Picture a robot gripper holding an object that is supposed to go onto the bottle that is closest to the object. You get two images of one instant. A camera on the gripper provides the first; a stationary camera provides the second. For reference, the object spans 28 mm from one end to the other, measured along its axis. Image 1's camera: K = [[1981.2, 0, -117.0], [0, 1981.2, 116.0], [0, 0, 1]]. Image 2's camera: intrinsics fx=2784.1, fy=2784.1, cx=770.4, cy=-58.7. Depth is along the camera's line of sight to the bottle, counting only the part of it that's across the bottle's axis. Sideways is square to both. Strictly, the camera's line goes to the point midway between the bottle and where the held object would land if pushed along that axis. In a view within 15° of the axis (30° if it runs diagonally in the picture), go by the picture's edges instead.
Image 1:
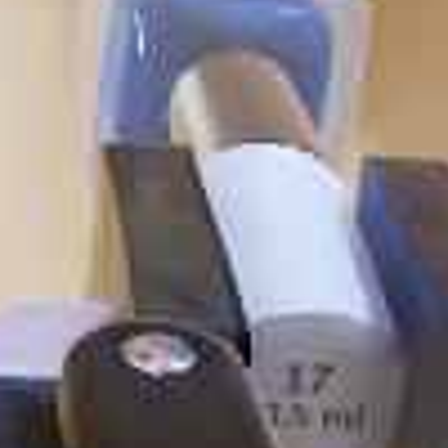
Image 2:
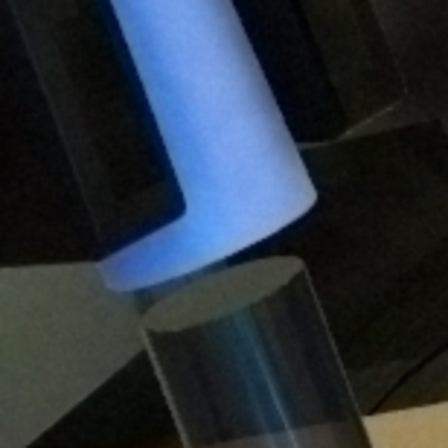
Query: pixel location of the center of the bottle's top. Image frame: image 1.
(269, 205)
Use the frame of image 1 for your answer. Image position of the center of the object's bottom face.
(256, 230)
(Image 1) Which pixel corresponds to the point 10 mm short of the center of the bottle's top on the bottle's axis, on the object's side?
(287, 250)
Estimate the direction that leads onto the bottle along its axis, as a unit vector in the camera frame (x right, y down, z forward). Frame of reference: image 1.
[0.03, -0.34, 0.94]
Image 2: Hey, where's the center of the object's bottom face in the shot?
(213, 242)
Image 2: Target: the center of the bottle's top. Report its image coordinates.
(220, 292)
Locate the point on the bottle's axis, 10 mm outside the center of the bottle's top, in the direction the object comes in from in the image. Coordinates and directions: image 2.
(174, 173)
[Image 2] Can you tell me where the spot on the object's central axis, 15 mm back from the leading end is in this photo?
(136, 64)
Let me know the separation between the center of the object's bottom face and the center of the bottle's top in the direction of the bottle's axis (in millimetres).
3.4 mm
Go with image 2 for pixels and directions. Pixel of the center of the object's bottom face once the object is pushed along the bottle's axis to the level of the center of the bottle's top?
(229, 283)
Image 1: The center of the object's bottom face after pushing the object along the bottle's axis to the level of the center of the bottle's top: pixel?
(250, 214)
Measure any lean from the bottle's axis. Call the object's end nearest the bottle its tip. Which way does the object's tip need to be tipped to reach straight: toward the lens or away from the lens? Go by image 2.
Away from the lens, by 4°.
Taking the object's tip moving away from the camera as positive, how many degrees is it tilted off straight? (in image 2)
-4°
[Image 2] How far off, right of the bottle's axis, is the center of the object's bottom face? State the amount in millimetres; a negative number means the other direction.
0.9
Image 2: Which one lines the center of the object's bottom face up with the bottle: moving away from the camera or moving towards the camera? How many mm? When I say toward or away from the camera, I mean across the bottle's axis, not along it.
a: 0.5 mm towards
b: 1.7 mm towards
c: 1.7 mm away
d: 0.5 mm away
b
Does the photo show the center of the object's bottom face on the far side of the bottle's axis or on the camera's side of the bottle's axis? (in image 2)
far side
